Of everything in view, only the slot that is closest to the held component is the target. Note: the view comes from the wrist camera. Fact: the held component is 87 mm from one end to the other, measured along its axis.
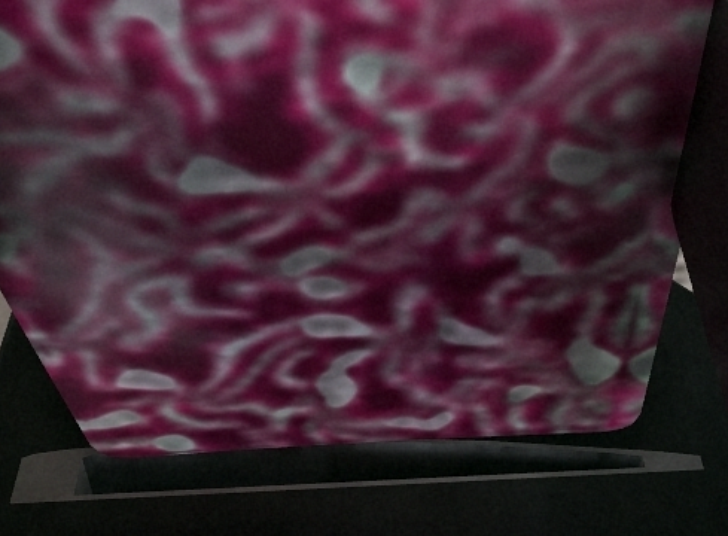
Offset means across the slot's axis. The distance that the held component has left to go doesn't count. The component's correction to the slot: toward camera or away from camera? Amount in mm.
Away from camera, 2 mm.
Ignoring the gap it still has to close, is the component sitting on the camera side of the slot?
Yes
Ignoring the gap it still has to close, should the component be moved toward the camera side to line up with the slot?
No
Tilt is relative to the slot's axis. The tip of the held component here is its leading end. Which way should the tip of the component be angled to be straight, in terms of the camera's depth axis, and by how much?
Toward the camera, 6.5°
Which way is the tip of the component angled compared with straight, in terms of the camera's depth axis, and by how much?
Away from the camera, 6.5°
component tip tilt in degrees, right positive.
4.7
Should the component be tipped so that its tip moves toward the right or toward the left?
Its tip should move toward the left.
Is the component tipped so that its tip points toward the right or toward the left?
Its tip points toward the right.
